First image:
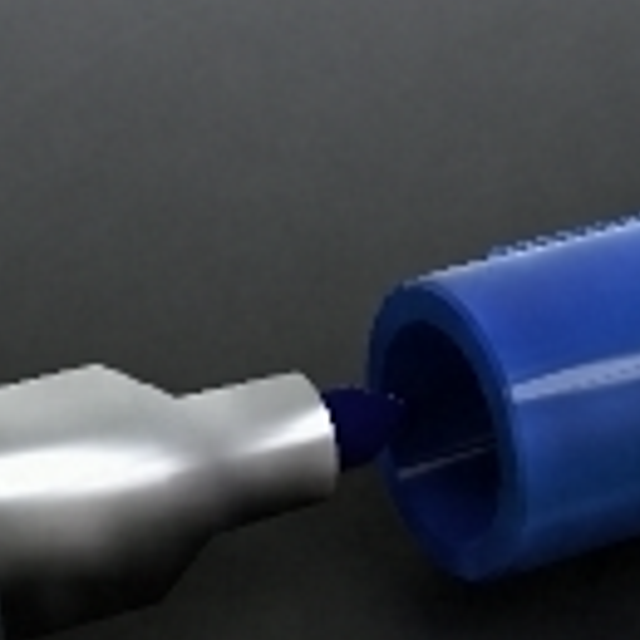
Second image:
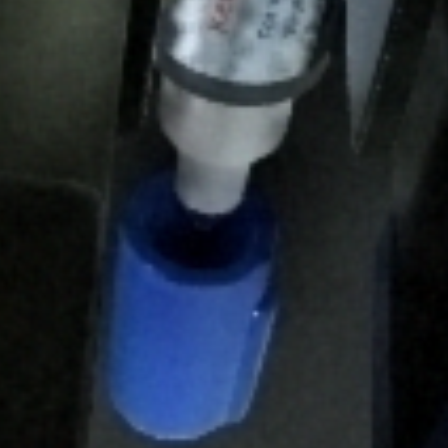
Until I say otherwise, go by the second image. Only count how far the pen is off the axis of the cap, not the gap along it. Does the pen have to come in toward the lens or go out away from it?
out
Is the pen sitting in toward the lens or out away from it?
in
